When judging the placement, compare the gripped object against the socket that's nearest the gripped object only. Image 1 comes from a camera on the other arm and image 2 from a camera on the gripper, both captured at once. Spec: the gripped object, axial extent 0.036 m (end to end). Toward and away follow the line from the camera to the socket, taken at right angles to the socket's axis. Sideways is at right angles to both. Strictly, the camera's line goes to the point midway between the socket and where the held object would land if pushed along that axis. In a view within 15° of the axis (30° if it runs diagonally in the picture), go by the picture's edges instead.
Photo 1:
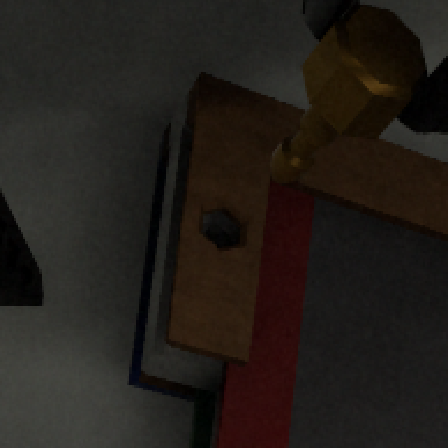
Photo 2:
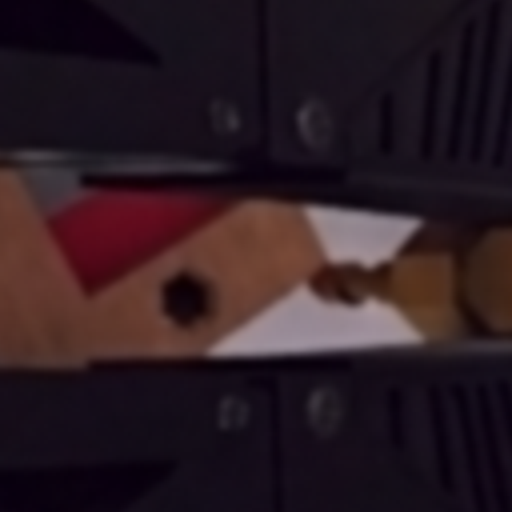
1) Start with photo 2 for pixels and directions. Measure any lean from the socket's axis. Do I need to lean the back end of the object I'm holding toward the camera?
No.
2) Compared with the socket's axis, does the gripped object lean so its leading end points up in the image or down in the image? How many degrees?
0°
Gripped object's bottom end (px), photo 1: (277, 177)
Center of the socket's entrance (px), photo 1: (223, 225)
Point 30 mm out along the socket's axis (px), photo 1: (284, 148)
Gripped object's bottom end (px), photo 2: (314, 284)
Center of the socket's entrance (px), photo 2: (190, 301)
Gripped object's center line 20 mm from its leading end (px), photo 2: (418, 282)
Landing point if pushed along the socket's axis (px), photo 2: (187, 286)
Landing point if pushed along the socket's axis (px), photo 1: (233, 232)
